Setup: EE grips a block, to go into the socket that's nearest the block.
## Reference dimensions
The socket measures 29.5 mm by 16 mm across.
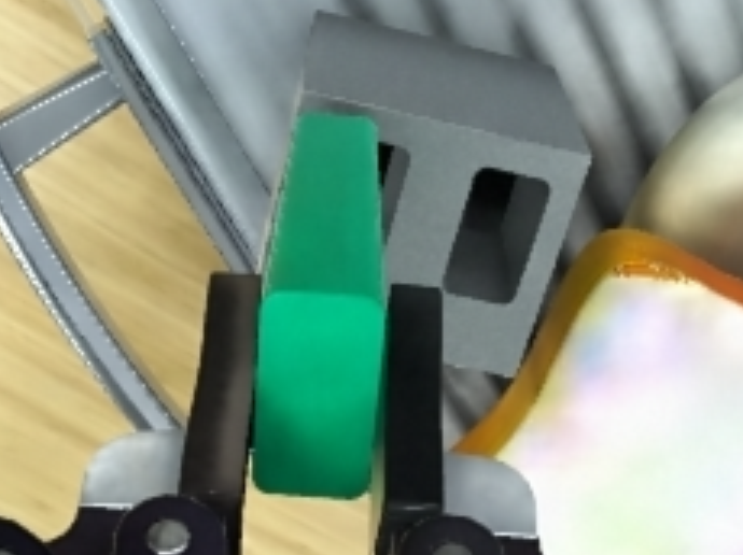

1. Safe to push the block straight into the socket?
Not yet. Tilt the block's rear end 7 degrees away from the camera, pivoting on its leading end. Roll it 9 degrees clockwise, as seen from its rear end. Shift the block 5.0 mm right and 7.7 mm away from the camera. Then guide it straight in.
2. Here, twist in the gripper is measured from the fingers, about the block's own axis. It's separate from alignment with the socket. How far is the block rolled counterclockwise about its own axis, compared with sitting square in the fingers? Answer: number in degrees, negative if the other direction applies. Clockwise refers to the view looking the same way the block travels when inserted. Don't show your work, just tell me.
1
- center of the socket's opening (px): (356, 207)
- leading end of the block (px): (331, 186)
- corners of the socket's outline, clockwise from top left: (333, 131), (413, 149), (377, 278), (301, 261)
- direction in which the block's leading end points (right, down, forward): [0.02, -0.26, 0.97]
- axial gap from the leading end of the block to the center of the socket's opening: 8.0 mm
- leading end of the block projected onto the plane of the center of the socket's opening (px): (332, 170)
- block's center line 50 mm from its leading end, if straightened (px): (321, 318)
